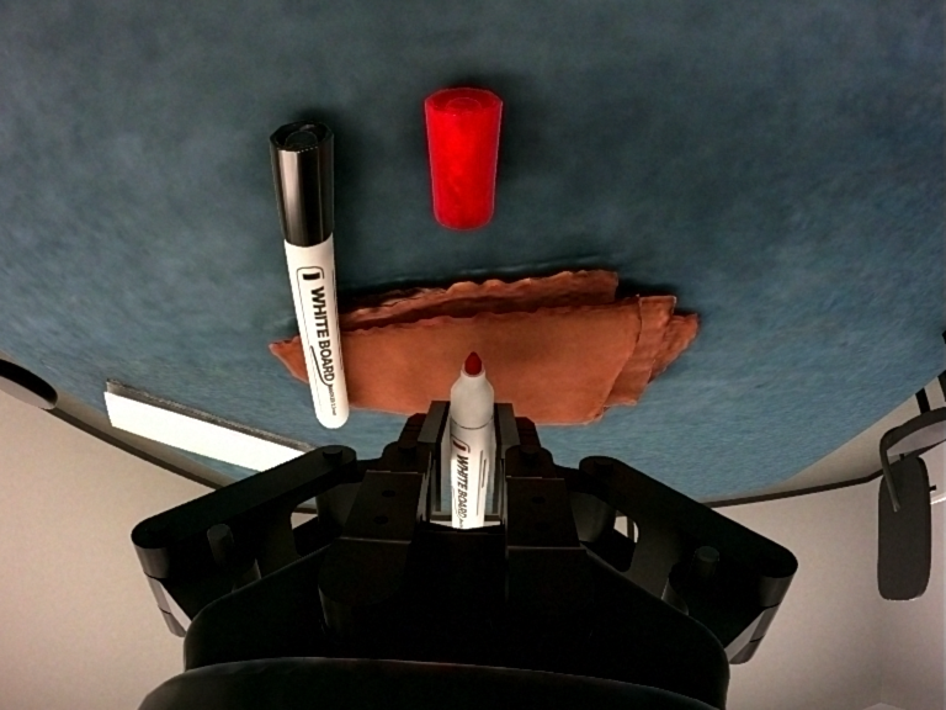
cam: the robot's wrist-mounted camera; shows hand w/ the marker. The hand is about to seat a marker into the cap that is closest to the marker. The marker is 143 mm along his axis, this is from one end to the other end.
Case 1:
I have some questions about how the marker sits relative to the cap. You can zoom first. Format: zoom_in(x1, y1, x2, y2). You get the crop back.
zoom_in(260, 130, 630, 500)
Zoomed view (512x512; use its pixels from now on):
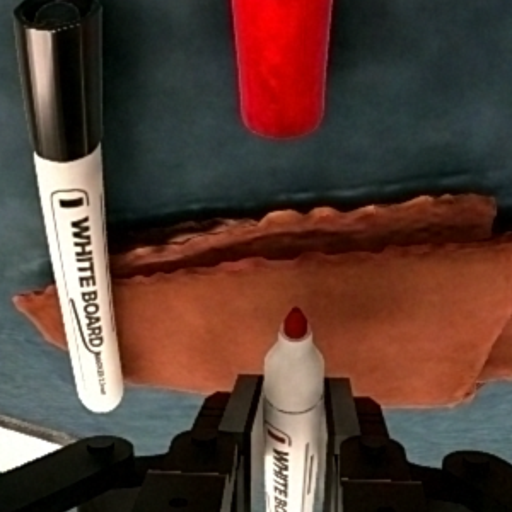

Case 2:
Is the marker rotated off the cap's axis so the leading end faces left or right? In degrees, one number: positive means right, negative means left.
1

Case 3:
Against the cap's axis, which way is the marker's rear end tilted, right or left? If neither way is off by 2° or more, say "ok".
ok

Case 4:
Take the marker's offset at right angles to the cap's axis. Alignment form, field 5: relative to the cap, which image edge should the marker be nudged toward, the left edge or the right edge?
Left edge

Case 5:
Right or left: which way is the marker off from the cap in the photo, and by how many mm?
Right, 3 mm

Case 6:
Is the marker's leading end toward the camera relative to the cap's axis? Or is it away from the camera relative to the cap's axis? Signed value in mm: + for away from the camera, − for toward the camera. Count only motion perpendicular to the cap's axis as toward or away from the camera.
-23

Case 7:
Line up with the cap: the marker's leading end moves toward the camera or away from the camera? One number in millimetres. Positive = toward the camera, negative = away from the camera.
-23

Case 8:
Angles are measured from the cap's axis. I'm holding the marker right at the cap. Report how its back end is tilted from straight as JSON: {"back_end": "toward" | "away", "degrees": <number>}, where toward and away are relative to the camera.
{"back_end": "toward", "degrees": 5}

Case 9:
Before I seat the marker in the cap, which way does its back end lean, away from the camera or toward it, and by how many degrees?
Toward the camera, by 5 degrees.
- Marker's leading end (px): x=296, y=309
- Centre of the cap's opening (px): x=282, y=114
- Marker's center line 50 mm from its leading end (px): x=291, y=442
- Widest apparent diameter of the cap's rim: 71 px
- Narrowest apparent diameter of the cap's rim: 40 px
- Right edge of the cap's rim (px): x=317, y=115
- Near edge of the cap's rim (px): x=281, y=135
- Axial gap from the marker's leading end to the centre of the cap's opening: 29 mm
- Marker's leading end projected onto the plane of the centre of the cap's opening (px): x=298, y=197
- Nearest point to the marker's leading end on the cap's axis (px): x=282, y=226
